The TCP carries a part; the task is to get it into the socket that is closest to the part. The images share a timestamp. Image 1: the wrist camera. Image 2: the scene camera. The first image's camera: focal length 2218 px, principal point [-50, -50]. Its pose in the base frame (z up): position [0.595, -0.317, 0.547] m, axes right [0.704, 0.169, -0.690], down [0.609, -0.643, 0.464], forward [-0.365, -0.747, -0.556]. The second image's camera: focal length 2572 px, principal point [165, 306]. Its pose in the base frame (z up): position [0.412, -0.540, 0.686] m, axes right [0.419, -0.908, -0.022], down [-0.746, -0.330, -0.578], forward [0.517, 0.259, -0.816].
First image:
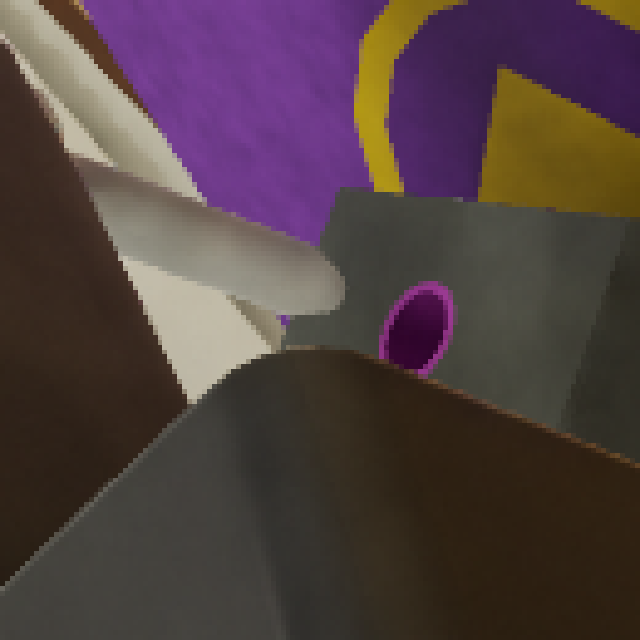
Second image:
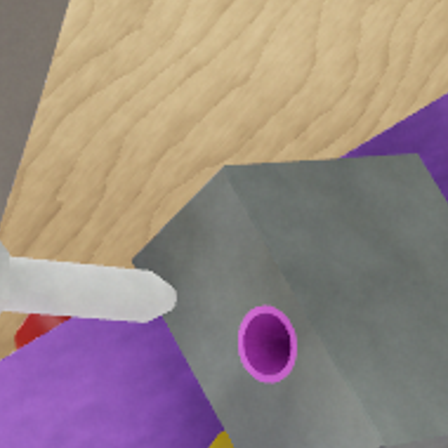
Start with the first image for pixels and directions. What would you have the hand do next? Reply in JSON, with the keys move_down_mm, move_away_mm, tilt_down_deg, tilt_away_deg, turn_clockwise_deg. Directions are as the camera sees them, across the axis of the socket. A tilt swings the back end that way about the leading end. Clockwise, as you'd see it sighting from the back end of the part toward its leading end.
{"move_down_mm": 0.0, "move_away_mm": 7.3, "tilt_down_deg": -5, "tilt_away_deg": 7, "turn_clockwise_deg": 0}
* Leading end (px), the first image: [333, 293]
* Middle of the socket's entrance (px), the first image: [415, 333]
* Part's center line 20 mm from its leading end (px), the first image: [138, 219]
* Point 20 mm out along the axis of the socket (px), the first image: [231, 241]
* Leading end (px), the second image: [167, 298]
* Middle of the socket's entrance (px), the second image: [267, 344]
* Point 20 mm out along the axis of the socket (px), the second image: [153, 360]
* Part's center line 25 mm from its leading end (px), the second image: [17, 284]
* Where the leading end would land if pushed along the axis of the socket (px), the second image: [244, 289]
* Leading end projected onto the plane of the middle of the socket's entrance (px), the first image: [463, 357]
